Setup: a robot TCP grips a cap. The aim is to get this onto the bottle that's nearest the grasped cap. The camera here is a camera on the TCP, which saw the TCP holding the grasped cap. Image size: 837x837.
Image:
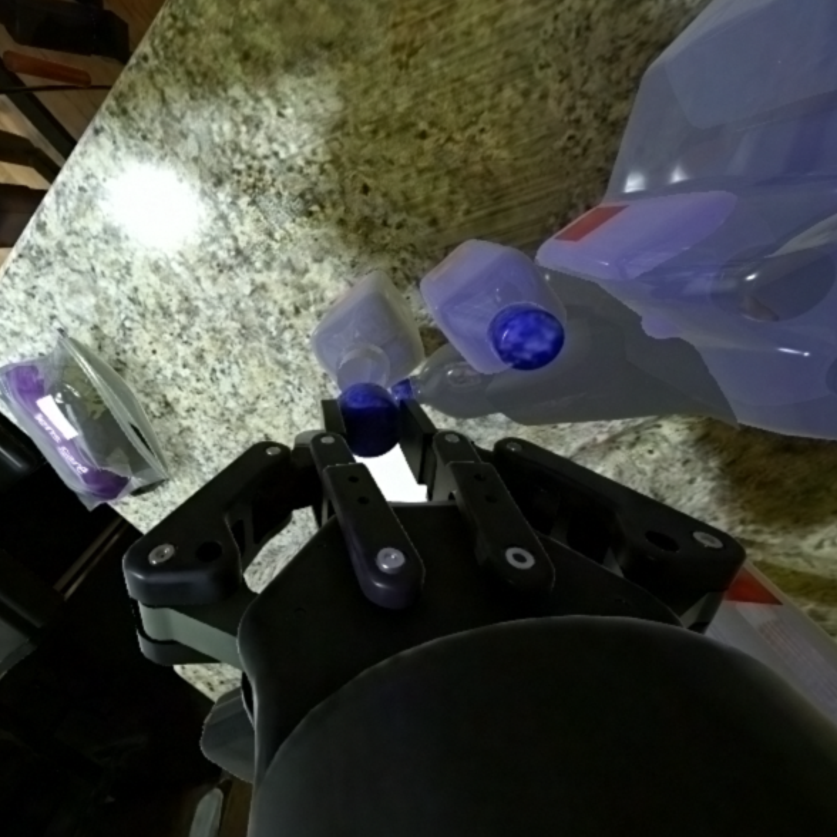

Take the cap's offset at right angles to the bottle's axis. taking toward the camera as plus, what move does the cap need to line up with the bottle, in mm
+5.2 mm
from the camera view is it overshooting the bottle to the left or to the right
to the right
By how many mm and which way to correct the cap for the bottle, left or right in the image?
3.6 mm left
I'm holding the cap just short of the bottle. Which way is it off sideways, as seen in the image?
Right.
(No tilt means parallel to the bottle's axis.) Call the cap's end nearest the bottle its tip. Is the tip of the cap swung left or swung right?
It's swung left.
